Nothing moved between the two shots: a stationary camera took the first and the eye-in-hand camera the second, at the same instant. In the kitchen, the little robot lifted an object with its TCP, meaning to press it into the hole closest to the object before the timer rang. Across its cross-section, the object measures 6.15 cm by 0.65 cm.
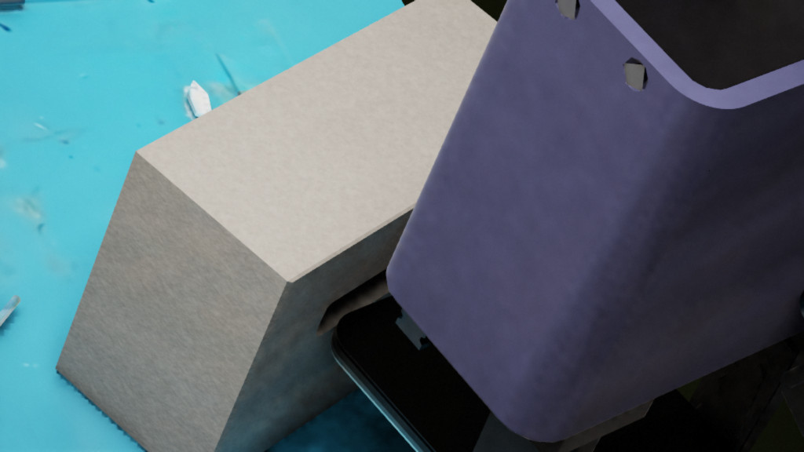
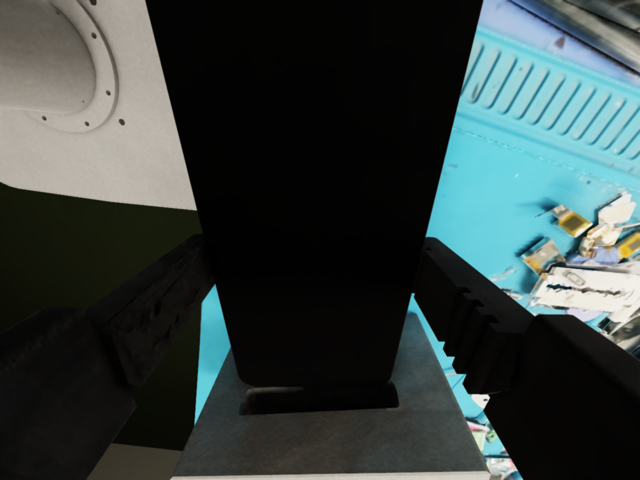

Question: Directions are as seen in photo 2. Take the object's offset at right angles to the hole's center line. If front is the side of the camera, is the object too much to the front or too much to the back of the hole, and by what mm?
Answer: Too much to the back, 3.5 mm.

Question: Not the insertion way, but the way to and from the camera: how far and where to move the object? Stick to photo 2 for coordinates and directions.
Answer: 3.5 mm closer to the camera

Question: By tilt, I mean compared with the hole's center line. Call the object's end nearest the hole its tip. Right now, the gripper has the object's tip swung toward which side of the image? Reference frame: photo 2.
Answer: Left

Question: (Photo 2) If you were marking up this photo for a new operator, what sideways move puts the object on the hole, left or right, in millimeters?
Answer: Left, 1.3 mm

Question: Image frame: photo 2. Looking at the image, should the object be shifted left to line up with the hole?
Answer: Yes

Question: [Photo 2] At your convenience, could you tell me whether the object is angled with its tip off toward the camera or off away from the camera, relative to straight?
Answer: Away

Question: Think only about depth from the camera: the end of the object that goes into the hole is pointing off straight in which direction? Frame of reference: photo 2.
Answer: Away from the camera

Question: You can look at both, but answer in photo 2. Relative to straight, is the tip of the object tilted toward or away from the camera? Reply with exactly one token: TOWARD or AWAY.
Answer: AWAY

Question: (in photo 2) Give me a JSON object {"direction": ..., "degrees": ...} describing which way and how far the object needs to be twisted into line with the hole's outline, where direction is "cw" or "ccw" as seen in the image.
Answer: {"direction": "cw", "degrees": 2}

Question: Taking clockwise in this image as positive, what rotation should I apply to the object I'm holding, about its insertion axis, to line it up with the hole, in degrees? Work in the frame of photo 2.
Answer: +2°

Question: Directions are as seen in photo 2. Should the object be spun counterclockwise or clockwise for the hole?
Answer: Clockwise
